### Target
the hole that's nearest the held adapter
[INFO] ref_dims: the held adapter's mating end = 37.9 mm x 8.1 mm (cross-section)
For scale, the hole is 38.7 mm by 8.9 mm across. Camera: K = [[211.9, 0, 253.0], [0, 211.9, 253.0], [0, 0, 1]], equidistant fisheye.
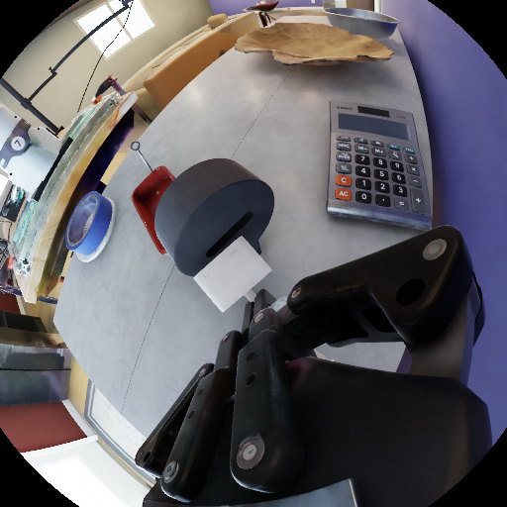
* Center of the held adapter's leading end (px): (217,257)
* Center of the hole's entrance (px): (230,234)
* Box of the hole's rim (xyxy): [206, 211, 253, 257]
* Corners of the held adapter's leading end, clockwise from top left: (192,278), (241,235), (242,237), (196,277)
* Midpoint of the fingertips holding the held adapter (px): (267,307)
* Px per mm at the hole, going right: 1.7
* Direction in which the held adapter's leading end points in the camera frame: [-0.66, -0.75, 0.07]
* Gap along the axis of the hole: 6.4 mm
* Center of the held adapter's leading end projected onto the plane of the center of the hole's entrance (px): (211,250)
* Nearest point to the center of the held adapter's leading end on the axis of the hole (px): (236,241)
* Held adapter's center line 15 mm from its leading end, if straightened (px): (233,275)

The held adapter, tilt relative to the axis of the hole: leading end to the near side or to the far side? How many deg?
19.1° to the near side

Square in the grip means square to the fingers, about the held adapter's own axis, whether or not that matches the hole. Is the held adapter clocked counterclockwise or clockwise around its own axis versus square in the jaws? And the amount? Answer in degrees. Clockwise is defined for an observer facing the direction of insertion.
10.3° clockwise
